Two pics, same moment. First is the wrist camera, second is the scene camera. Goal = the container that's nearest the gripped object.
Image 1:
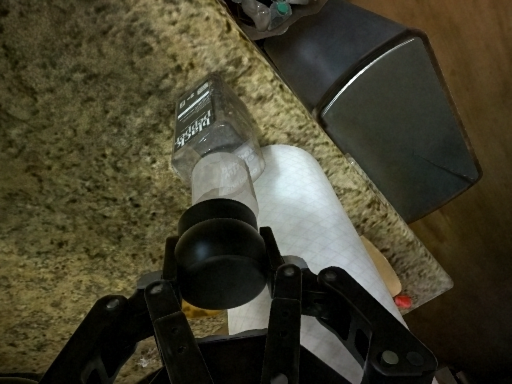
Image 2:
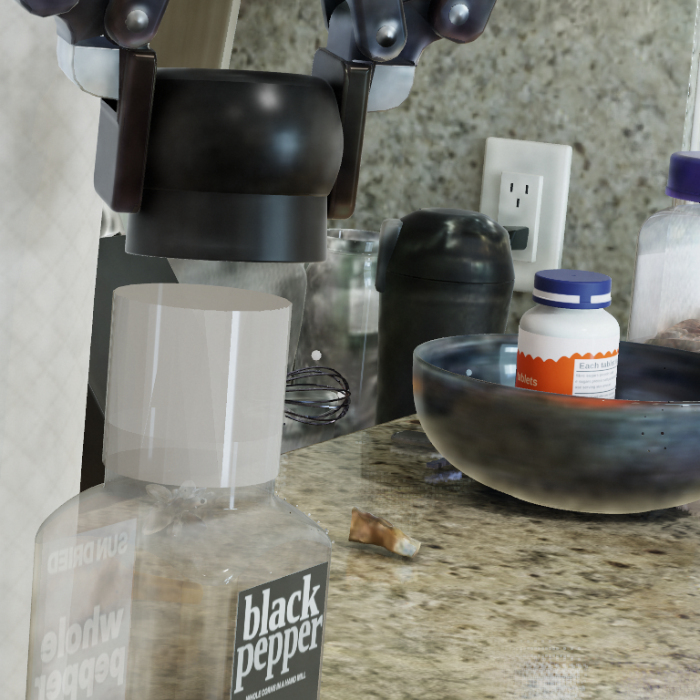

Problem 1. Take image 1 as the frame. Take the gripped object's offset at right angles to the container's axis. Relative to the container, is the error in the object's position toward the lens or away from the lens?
Away from the lens

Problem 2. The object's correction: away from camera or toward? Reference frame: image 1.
Toward the camera.

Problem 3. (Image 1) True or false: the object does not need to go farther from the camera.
True

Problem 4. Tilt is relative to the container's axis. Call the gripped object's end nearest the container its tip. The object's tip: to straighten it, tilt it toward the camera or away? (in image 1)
Away, by 5°.

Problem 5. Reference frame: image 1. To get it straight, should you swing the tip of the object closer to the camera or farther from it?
farther

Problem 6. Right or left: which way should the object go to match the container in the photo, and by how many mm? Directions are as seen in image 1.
Right, 5.8 mm
